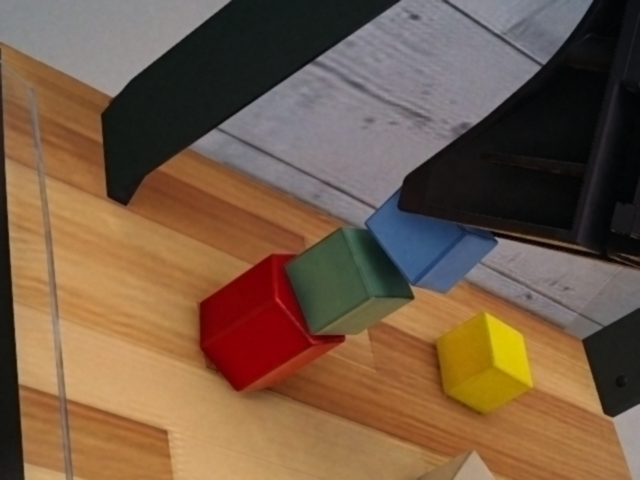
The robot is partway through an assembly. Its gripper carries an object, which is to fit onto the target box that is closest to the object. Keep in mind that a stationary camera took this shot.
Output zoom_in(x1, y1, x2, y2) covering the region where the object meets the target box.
zoom_in(330, 180, 500, 350)
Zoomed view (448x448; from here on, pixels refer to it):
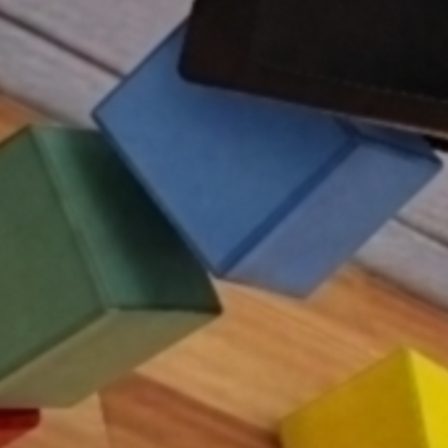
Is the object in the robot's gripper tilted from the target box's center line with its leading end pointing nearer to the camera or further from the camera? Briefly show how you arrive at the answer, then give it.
If it were straight, the object would be seen about 62° from end-on
It's seen about 75° from end-on
Its back end leans 75 - 62 = 13° further from the camera, so its leading end points nearer to the camera
So: nearer
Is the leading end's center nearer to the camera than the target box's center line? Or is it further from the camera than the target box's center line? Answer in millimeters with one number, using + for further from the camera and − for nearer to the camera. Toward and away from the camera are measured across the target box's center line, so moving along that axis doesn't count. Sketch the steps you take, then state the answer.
Leading end at (196, 209), target box at (130, 217)
Gap along the axis ≈ 7.5 mm
Pushed straight on, it lands at (155, 235)
Its miss has a component of 10.8 px further from the camera
Scale that way ≈ 3.51 px/mm
Offset = 10.8 / 3.51 = 3.1 mm
So: 3.1
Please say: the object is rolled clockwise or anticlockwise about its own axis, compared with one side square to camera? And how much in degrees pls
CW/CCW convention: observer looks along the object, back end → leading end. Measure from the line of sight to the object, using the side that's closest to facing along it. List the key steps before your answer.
Across its leading end, its midline runs from (133, 127) to (260, 293)
Square to the camera, that would run from (117, 128) to (274, 290)
So it's rolled about 23° clockwise
So: clockwise, 23°
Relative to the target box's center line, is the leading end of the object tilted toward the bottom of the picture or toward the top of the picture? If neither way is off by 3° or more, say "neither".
down
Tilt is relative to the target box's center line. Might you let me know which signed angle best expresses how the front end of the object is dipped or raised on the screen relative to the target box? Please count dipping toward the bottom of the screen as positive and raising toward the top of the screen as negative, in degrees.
+11°
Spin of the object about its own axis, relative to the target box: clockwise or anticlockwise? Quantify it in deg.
0°
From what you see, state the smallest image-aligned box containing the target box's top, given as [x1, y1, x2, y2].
[28, 118, 230, 314]
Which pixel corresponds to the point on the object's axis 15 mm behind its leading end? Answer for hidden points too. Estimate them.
(274, 134)
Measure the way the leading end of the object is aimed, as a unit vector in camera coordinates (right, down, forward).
[-0.68, 0.67, 0.29]
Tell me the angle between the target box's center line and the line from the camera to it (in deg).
61°
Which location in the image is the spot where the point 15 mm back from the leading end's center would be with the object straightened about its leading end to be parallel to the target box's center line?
(280, 156)
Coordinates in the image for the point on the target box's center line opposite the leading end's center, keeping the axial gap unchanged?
(171, 191)
